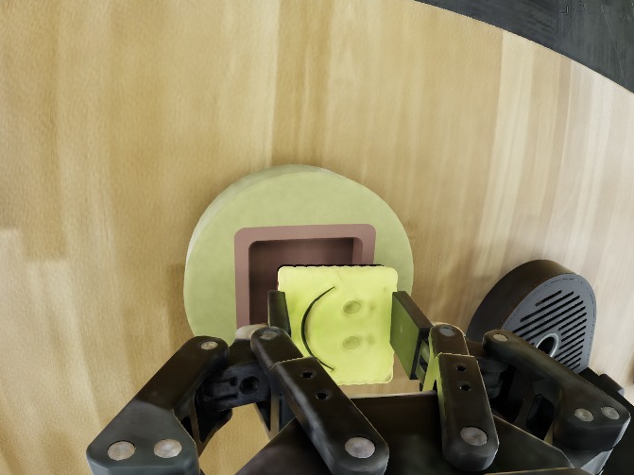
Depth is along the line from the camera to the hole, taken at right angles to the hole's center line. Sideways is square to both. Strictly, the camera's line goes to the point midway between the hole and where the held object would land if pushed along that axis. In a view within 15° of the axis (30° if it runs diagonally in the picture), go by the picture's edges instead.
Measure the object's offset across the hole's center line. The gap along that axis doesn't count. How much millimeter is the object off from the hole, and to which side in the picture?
4.1 mm to the right
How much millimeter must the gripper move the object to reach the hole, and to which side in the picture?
4.1 mm to the left
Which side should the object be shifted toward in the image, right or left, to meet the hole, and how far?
Left, 4.1 mm
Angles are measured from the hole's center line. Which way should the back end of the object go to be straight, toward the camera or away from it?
Away from the camera, by 19°.
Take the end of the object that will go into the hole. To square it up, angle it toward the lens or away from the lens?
Toward the lens
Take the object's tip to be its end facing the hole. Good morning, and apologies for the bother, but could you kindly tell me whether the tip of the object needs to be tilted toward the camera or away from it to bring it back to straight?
Toward
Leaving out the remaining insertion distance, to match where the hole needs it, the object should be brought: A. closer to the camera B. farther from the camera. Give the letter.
A
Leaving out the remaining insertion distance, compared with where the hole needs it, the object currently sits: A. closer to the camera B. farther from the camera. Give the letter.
B
